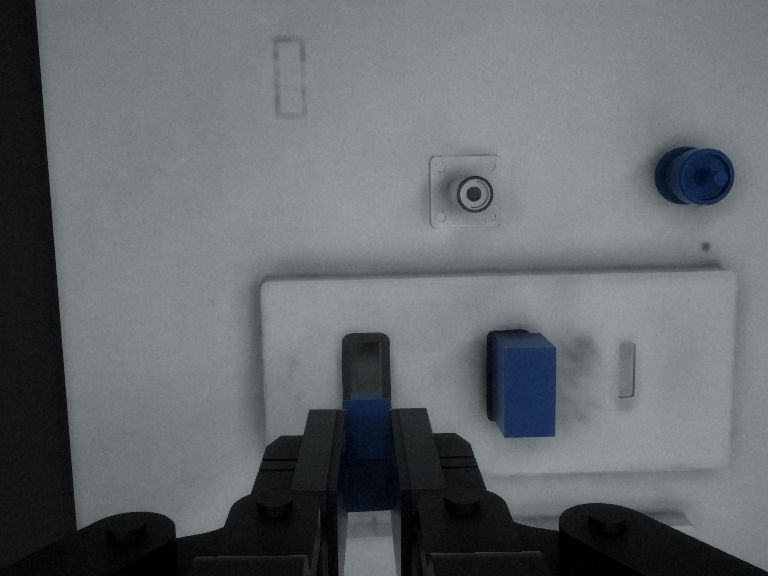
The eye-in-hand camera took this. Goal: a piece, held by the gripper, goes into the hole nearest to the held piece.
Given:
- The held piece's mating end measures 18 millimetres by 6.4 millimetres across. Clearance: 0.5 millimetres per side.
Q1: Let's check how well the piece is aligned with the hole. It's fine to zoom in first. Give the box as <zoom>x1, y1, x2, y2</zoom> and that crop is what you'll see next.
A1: <zoom>270, 330, 500, 560</zoom>
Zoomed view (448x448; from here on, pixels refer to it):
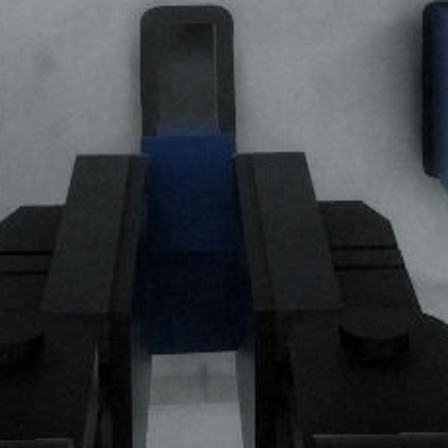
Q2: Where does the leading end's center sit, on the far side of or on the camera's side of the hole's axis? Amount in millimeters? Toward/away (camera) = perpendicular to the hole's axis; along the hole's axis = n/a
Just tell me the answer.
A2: far side, 2.5 mm
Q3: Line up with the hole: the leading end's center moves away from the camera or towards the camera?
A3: towards
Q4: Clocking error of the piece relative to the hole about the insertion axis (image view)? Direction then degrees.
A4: CCW 2 deg
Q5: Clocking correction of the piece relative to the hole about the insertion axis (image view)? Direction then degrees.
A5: CW 2 deg
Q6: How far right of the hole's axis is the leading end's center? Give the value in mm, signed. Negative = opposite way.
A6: -0.5
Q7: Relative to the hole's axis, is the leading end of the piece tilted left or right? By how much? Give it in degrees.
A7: right, 1°
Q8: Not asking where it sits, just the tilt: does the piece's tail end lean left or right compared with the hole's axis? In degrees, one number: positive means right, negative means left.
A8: -1
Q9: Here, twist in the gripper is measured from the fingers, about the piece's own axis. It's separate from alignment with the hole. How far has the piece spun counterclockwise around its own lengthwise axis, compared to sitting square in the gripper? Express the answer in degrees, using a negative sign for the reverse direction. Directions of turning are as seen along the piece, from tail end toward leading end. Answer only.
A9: 2
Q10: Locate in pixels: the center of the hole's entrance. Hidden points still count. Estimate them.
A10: [188, 98]
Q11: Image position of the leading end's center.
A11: [191, 201]
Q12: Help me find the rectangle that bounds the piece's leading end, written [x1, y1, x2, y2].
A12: [157, 118, 225, 283]
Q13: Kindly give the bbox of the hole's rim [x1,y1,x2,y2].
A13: [156, 22, 219, 173]
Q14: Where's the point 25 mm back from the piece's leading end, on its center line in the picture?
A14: [192, 294]
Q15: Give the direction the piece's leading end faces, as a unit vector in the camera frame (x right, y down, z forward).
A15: [-0.02, -0.17, 0.99]
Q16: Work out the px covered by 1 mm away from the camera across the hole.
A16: 7.7
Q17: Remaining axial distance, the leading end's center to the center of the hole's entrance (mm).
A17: 32.8 mm
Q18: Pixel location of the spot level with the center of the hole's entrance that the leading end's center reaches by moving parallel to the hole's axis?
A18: [185, 117]
